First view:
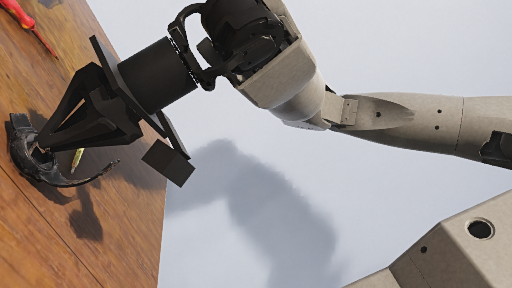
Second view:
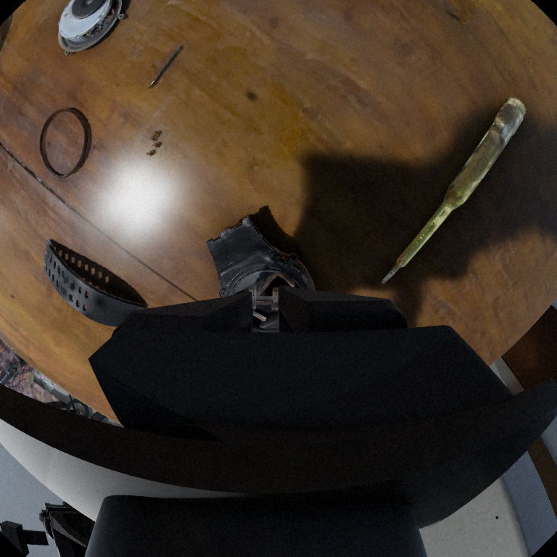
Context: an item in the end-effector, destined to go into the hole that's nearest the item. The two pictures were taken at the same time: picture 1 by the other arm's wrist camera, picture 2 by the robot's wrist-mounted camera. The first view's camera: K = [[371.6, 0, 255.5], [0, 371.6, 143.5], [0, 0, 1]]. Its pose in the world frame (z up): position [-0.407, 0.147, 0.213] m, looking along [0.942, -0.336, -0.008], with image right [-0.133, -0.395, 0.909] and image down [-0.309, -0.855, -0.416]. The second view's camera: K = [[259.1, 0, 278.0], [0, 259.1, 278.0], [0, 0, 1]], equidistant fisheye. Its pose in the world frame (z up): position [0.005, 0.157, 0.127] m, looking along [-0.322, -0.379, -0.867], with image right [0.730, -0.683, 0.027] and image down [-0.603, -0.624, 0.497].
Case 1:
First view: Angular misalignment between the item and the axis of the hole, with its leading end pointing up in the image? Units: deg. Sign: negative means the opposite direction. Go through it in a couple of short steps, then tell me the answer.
Leading end at [42, 143]
10 mm back along its center line: [51, 139]
If it were straight, that would be at [51, 138]
The difference has a component of 1.0 px down in the image
At about 1.08 px/mm, that's 1.0 / 1.08 = 0.9 mm
Its tail end leans asin(0.9 / 10) = 5° that way, so its leading end points up in the image
So: 5

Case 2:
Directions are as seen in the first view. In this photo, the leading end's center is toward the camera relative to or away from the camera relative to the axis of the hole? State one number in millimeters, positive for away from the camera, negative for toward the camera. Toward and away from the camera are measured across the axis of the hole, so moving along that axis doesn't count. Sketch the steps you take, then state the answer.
The first view: leading end at [42, 143], hole at [40, 151]
The second view: leading end at [264, 296], hole at [268, 303]
Let g be the gap along the axis, d the offset away from the first view's camera, and s the offset downward in the first view
s ≈ -6.6 mm
In the first view it looks 4.5 mm out along the axis: 0.88 g + 0.47 d = 4.5
In the second view it looks -3.4 mm out along the axis: 0.58 g - 0.51 d + 0.64 s = -3.4
Solving: g = 3.7 mm, d = 2.6 mm
So: 2.6

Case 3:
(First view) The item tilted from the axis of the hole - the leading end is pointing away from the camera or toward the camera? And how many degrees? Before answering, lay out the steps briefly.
Leading end at [42, 143]
10 mm back along its center line: [51, 139]
If it were straight, that would be at [51, 138]
The difference has a component of 0.4 px toward the camera
At about 0.51 px/mm, that's 0.4 / 0.51 = 0.8 mm
Its tail end leans asin(0.8 / 10) = 5° that way, so its leading end points away from the camera
So: away, 5°
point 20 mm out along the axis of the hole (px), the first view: [59, 142]
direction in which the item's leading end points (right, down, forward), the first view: [-0.95, 0.31, 0.06]
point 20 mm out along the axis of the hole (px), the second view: [268, 329]
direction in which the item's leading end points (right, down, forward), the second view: [-0.03, -0.60, 0.80]
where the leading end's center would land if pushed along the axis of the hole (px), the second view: [264, 291]
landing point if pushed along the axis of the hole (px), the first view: [38, 144]
